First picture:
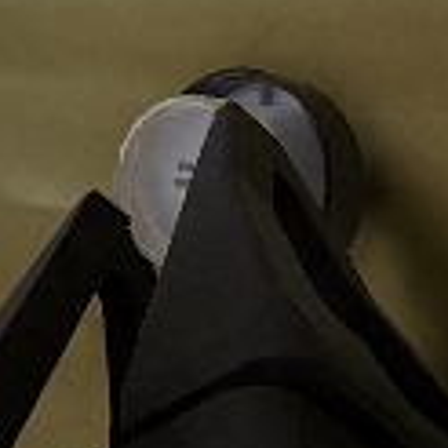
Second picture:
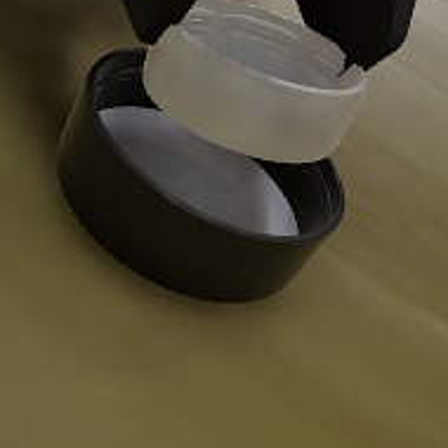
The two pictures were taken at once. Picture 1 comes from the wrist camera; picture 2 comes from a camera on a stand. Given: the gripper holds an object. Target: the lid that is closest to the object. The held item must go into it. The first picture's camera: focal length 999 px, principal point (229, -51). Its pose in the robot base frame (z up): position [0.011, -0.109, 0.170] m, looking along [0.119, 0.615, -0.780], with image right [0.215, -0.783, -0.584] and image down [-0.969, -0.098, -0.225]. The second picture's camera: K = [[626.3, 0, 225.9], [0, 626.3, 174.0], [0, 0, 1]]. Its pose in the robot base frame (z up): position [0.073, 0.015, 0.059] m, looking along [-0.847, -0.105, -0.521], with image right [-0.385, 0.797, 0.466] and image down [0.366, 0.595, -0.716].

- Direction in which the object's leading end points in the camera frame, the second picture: [-0.33, 0.81, 0.49]
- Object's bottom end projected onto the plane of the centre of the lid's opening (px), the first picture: (230, 183)
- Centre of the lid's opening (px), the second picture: (224, 133)
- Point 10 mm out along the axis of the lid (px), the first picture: (198, 179)
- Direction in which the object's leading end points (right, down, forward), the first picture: [0.45, 0.19, 0.87]
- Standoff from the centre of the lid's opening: 4.9 mm

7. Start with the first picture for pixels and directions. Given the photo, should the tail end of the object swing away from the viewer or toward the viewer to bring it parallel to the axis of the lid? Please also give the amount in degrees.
Away, 9 degrees

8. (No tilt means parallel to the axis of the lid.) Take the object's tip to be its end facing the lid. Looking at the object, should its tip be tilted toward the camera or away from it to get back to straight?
toward
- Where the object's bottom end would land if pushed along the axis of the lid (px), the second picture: (224, 132)

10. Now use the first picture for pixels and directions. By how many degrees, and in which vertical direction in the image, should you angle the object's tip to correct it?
2° down

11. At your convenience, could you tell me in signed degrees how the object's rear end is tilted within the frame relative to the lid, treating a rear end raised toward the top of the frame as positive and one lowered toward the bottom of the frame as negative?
-2°
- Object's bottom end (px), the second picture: (240, 107)
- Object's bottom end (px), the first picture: (215, 182)
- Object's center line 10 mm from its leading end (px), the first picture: (188, 182)
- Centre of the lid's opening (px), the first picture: (231, 181)
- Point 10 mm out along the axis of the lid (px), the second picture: (257, 80)

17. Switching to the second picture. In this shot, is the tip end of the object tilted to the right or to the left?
It's tilted to the right.

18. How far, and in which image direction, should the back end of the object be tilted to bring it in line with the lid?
9° to the right
